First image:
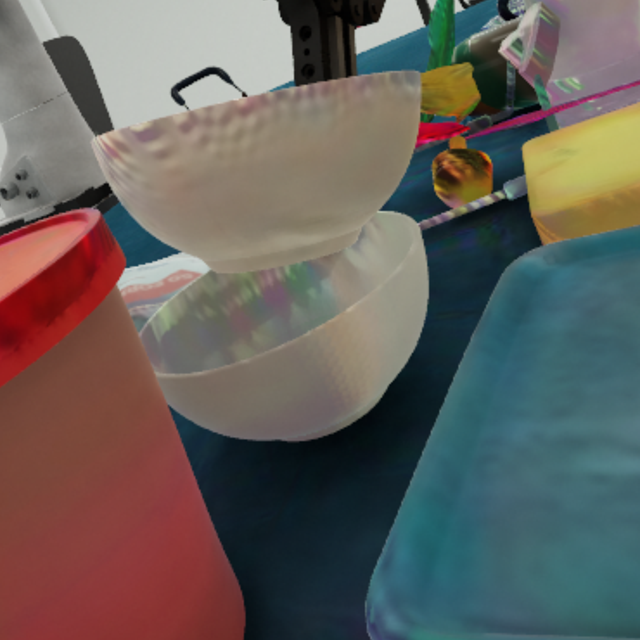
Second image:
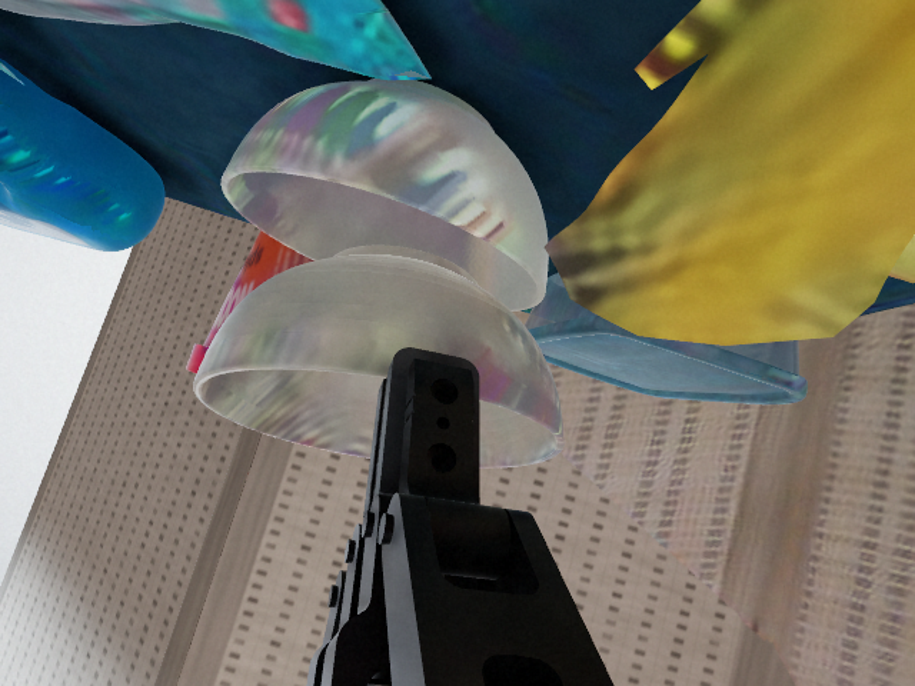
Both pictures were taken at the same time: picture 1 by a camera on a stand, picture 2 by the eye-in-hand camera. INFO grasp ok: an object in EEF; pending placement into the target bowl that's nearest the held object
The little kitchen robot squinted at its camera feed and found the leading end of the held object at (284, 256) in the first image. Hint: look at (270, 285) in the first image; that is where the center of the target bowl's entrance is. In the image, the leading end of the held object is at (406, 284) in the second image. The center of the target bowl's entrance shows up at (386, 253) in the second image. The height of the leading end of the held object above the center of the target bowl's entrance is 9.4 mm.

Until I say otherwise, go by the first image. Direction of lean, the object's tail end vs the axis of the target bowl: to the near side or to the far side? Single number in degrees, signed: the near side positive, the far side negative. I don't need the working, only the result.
-10
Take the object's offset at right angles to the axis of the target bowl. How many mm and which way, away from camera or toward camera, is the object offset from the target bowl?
4 mm toward the camera.
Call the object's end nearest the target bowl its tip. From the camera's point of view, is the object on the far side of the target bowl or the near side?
The near side
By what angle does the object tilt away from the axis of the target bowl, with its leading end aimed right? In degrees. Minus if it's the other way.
-13
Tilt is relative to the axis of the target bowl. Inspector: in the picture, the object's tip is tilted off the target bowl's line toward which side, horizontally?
Left
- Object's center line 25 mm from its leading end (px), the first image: (269, 191)
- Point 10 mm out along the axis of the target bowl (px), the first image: (259, 263)
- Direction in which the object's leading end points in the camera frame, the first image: [0.22, 0.96, 0.14]
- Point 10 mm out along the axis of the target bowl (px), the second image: (378, 277)
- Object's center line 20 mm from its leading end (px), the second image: (397, 332)
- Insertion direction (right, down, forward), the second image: [0.28, -0.95, 0.14]
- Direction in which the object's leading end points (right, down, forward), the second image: [0.14, -0.92, 0.38]
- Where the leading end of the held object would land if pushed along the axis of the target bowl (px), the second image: (413, 261)
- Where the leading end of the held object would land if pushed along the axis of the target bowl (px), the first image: (294, 277)
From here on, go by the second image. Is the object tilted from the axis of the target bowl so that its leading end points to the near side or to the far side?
Far side
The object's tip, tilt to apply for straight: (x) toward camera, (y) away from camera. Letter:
x
